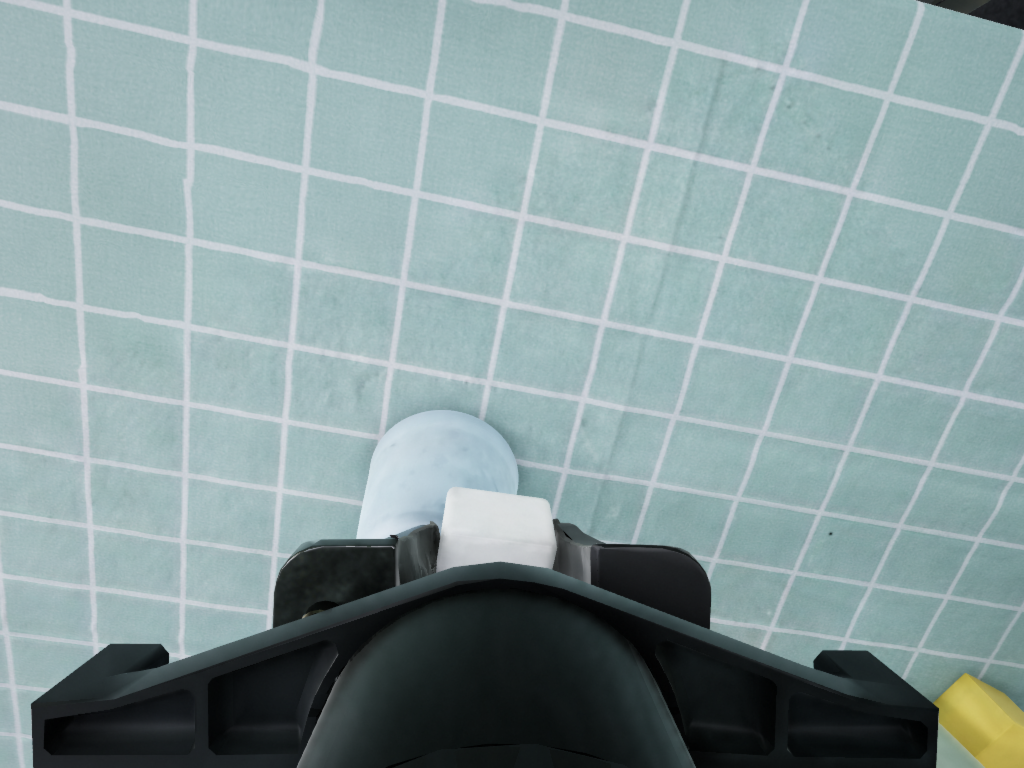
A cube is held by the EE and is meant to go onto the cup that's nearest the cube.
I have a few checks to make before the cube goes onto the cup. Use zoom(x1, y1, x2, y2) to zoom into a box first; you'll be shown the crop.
zoom(200, 238, 730, 768)
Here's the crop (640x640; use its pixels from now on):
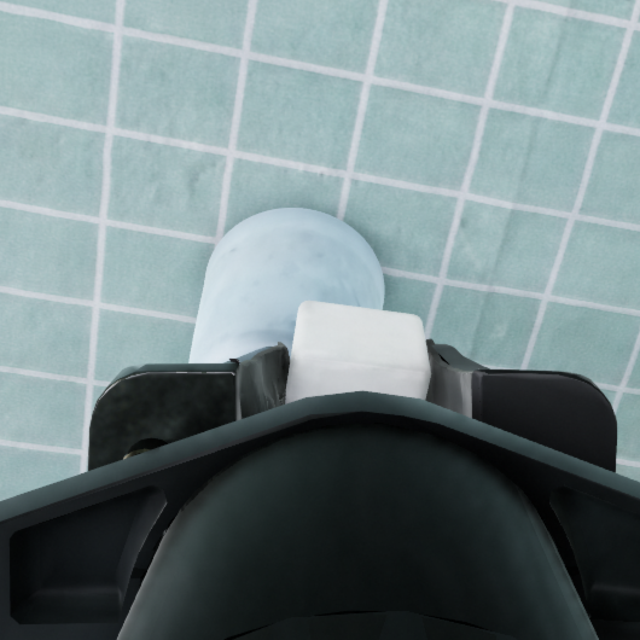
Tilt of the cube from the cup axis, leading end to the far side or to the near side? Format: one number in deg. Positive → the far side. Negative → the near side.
0
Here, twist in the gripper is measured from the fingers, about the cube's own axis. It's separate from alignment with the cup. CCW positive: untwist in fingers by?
+8°
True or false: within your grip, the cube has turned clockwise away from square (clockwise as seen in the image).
True
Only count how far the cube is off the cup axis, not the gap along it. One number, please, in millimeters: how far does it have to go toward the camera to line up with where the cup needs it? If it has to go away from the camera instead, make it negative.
-34.4 mm
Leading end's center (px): x=352, y=357
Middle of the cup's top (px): x=272, y=418
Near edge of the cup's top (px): x=278, y=343
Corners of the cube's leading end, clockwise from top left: x=301, y=296, x=421, y=312, x=399, y=414, x=285, y=400
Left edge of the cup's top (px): x=184, y=411
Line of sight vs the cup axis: 39°
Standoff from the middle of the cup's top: 14.8 mm
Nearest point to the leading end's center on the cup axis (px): x=266, y=452
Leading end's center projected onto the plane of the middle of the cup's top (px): x=352, y=328
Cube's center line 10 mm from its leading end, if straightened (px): x=352, y=379
